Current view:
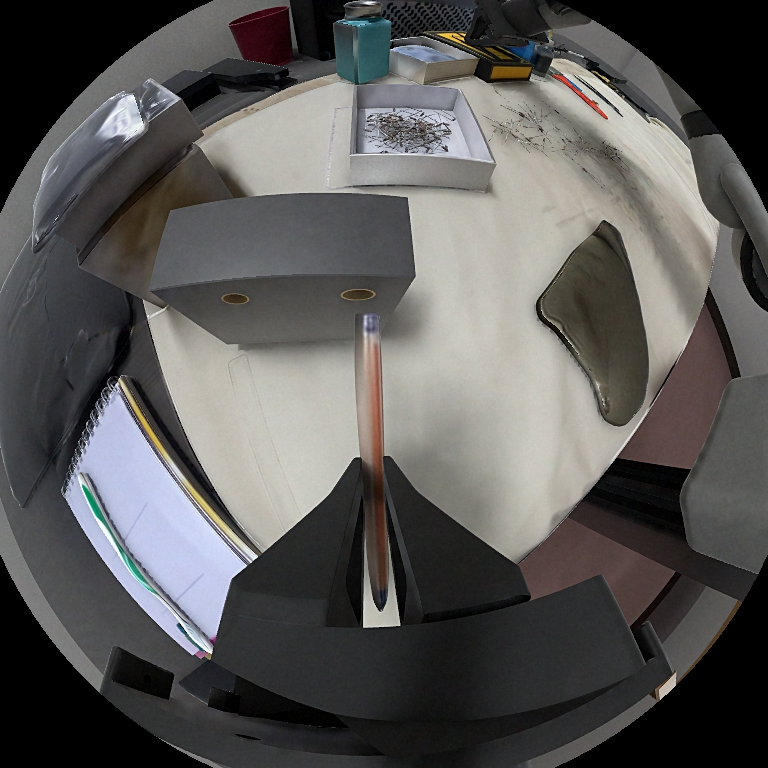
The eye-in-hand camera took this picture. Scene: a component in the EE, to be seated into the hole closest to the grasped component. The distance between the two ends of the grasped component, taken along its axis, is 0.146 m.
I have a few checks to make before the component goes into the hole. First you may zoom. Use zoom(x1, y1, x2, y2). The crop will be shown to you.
zoom(260, 230, 440, 410)
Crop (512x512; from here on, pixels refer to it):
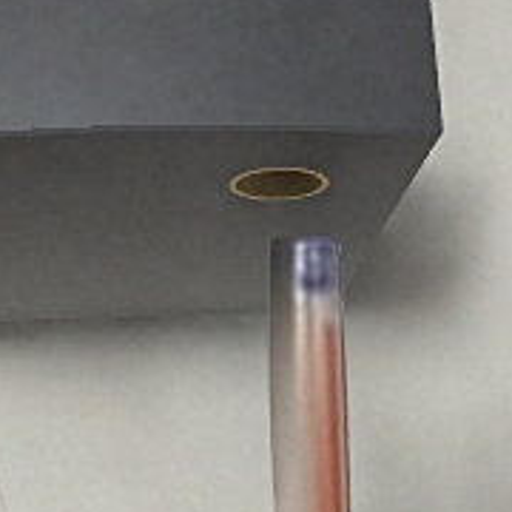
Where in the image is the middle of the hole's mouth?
[278, 184]
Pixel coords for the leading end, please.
[304, 239]
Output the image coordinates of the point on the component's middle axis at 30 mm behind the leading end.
[312, 466]
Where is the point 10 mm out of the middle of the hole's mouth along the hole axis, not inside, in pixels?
[280, 254]
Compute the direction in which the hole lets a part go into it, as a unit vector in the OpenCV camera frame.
[-0.04, -1.00, 0.09]
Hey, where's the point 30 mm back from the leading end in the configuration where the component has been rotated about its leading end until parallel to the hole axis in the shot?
[313, 468]
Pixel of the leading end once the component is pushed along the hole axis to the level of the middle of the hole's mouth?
[303, 184]
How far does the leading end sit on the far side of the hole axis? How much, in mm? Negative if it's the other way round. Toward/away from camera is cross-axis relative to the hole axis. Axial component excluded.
0.3
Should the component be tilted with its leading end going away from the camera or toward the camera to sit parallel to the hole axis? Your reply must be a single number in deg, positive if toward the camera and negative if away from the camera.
-10
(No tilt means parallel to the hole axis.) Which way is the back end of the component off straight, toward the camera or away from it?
Away from the camera, by 10°.
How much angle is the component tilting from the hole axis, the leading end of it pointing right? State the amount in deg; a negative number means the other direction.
0
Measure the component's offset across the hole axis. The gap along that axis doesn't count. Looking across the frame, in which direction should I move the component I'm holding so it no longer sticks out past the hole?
To the left.
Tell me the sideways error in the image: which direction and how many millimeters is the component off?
Right, 3.3 mm
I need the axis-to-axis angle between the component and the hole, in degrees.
10°
